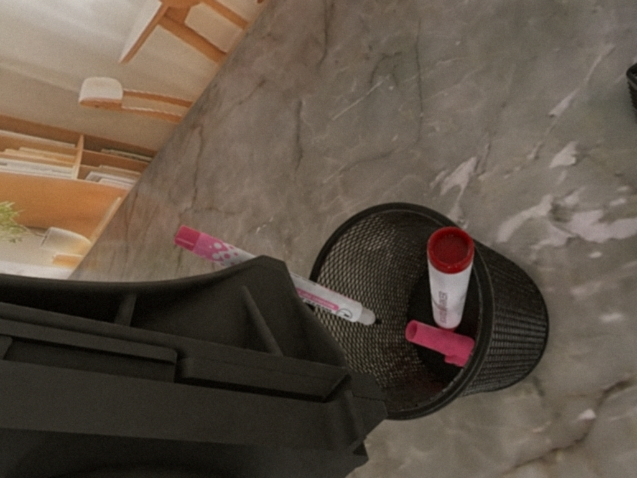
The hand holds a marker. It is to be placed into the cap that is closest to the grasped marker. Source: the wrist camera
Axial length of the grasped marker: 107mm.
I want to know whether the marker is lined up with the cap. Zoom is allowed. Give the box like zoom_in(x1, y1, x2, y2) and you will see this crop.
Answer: zoom_in(320, 280, 430, 390)
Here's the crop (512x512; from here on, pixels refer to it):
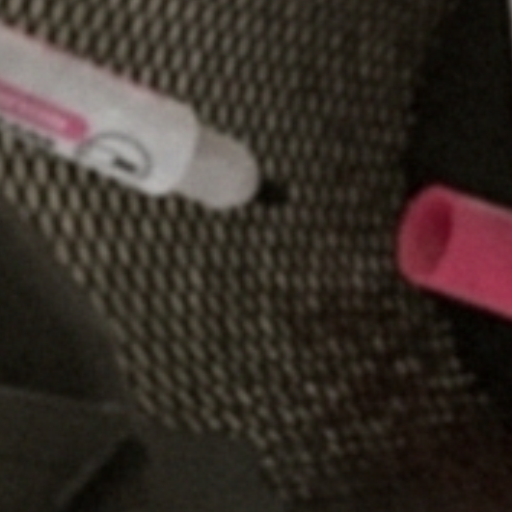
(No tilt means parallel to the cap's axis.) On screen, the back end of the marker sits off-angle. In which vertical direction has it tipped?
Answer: Up
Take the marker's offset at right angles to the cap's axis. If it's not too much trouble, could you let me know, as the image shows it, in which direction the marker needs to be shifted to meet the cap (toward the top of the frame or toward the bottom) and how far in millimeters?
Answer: Toward the top of the frame, 1.7 mm
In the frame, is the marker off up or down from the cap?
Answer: down
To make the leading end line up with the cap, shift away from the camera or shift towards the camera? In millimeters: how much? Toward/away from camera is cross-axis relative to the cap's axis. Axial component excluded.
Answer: away, 0.1 mm
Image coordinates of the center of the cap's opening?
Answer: x=426, y=234
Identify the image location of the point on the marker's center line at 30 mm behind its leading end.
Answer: x=52, y=98
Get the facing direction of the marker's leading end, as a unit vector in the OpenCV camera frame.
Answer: [0.86, 0.42, 0.28]
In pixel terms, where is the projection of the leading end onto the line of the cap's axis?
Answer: x=292, y=187
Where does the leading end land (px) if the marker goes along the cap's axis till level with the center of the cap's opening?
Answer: x=422, y=248
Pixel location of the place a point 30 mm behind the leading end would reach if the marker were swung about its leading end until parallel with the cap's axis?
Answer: x=43, y=117
